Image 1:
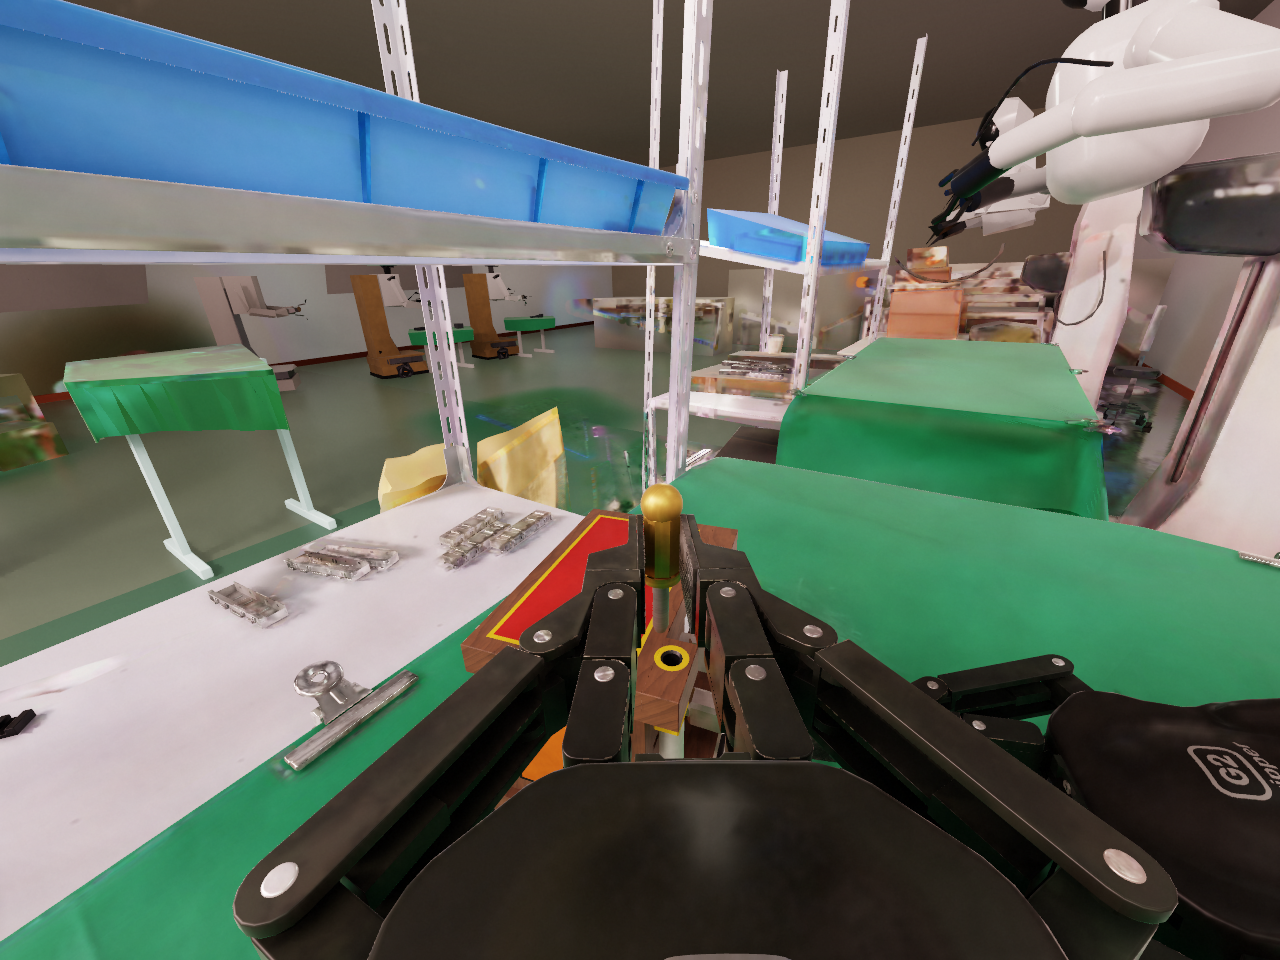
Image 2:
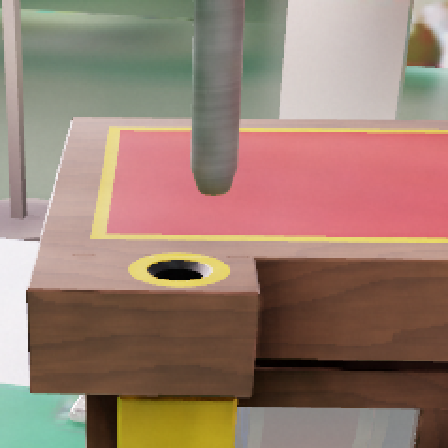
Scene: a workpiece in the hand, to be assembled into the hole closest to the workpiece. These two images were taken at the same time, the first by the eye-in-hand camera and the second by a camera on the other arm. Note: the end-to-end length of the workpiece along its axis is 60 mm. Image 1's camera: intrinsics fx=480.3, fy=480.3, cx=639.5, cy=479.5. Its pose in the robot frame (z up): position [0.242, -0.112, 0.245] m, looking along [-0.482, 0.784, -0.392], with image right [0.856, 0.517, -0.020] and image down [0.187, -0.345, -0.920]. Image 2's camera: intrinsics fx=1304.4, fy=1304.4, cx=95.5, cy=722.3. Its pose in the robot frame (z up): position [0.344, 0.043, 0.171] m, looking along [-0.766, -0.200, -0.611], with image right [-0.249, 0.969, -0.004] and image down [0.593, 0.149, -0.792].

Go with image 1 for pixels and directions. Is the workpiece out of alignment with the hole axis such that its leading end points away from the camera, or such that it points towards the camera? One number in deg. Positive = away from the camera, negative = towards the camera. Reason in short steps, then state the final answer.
If it were straight, the workpiece would be seen about 50° from end-on
It's seen about 48° from end-on
Its rear end leans 50 - 48 = 2° towards the camera, so its leading end points away from the camera
Answer: +2
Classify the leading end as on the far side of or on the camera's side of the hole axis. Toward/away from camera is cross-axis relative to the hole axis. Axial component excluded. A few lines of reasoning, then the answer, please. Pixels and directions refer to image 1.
Image 1: leading end at (660, 629), hole at (671, 657)
Image 2: leading end at (213, 191), hole at (178, 269)
Let g be the gap along the axis, d the offset away from image 1's camera, and s the offset to the right in image 1
s ≈ -4.1 mm
In image 1 it looks 9.7 mm out along the axis: 0.73 g + 0.69 d + 0.01 s = 9.7
In image 2 it looks 4.1 mm across the axis (right is positive): 0.95 d + 0.3 s = 4.1
Solving: g = 8.0 mm, d = 5.6 mm
Answer: Far side
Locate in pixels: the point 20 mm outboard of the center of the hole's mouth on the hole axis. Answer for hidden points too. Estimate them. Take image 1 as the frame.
(671, 614)
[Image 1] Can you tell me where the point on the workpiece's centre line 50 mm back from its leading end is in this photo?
(661, 512)
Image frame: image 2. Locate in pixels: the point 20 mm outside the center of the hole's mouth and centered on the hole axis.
(184, 101)
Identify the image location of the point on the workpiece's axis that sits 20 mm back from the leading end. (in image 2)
(218, 16)
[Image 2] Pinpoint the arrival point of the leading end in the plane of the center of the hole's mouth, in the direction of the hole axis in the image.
(210, 255)
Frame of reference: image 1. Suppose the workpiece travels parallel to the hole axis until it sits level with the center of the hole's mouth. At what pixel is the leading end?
(660, 646)
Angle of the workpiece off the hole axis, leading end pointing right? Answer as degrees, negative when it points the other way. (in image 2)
+1
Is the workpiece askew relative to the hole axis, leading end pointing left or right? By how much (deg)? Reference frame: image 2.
Right, 1 degree
